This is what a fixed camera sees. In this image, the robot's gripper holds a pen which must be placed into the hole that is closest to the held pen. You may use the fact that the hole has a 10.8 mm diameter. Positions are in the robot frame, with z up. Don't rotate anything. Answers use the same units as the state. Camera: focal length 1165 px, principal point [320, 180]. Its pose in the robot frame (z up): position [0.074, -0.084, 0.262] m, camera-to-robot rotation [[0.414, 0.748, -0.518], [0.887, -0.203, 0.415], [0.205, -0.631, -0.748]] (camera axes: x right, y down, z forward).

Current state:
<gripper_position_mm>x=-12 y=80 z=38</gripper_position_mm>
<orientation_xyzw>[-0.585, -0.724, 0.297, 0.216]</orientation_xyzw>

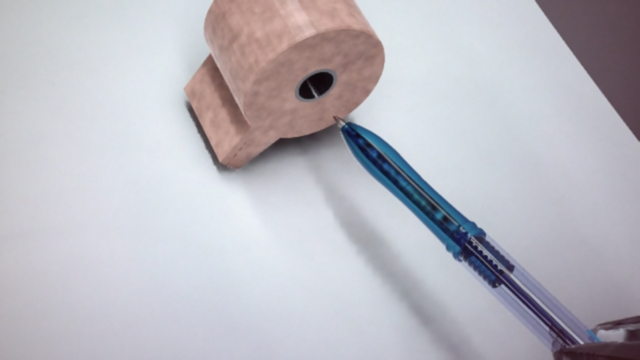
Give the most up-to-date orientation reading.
[-0.585, -0.724, 0.297, 0.216]
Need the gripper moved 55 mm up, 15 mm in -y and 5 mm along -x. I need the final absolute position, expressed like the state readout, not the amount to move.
x=-17 y=65 z=93
